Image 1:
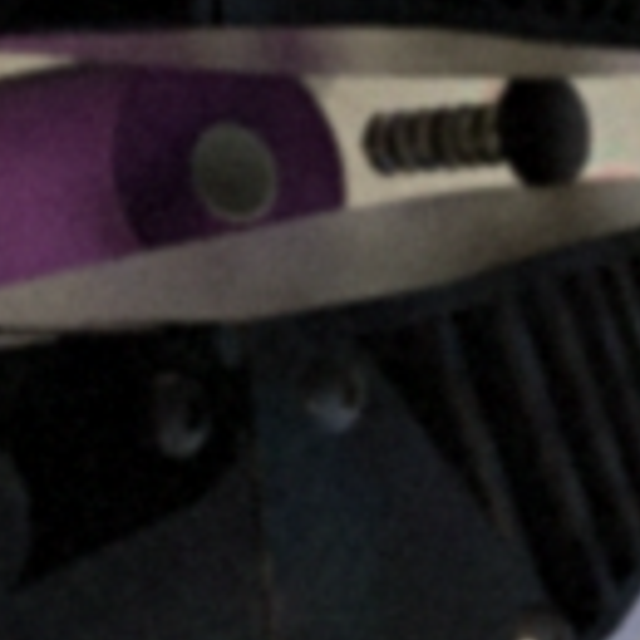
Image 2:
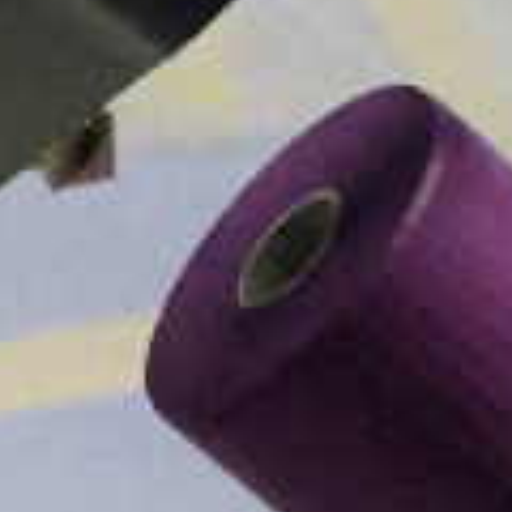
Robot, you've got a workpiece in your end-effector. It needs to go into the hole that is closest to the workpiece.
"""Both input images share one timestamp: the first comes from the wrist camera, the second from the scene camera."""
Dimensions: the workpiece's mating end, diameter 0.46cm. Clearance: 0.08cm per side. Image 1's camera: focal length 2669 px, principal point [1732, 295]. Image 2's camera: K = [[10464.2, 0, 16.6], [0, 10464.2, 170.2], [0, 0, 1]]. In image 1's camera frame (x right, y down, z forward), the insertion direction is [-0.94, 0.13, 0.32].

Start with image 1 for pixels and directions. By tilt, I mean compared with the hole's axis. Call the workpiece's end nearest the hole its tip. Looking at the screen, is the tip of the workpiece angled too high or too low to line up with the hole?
Too high

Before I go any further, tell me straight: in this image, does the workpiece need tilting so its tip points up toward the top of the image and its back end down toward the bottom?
No

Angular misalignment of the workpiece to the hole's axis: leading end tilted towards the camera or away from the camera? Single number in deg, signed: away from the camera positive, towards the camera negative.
-6

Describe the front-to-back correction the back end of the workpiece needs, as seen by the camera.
Leaning toward the camera

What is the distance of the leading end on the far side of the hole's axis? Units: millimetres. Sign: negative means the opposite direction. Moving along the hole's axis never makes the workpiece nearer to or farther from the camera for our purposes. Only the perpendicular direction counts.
3.0

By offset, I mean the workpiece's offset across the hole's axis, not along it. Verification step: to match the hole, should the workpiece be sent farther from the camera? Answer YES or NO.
NO
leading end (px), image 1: [359, 146]
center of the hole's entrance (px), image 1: [235, 173]
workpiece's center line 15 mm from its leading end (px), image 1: [555, 128]
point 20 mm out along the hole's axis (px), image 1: [467, 130]
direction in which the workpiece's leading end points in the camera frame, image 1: [-0.98, 0.07, 0.20]
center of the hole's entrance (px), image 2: [289, 249]
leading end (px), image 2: [115, 178]
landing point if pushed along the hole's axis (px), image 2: [243, 285]
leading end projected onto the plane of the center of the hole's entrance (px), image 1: [269, 163]

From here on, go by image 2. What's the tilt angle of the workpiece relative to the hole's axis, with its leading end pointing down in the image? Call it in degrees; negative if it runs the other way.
-3
